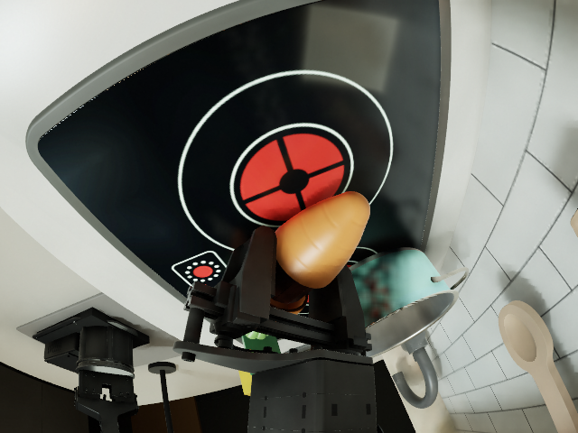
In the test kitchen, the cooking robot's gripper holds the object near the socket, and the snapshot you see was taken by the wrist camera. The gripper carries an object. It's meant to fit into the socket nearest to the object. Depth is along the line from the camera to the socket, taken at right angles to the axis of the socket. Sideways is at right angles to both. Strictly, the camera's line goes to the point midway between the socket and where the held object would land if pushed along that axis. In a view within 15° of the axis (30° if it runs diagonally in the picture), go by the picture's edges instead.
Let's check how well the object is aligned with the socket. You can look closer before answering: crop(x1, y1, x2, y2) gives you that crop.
crop(200, 90, 450, 340)
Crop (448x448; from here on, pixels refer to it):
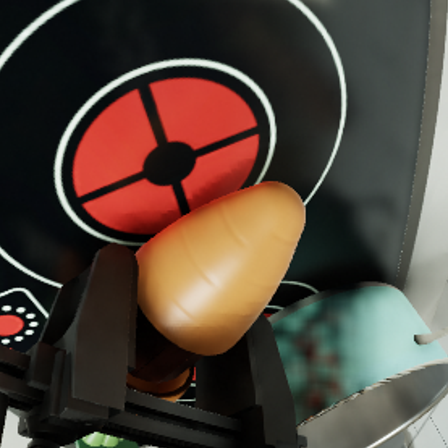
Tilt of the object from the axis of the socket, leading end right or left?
left
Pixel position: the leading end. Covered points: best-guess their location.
[143, 338]
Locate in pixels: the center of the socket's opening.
[144, 348]
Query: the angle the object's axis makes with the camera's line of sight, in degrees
48 deg
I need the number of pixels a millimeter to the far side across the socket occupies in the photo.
2.2
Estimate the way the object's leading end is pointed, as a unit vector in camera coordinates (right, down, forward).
[-0.56, 0.63, 0.53]
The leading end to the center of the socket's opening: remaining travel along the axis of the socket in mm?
4.7 mm
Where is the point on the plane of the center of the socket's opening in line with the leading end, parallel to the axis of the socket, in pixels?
[136, 346]
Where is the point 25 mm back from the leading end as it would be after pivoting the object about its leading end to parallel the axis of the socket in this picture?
[182, 285]
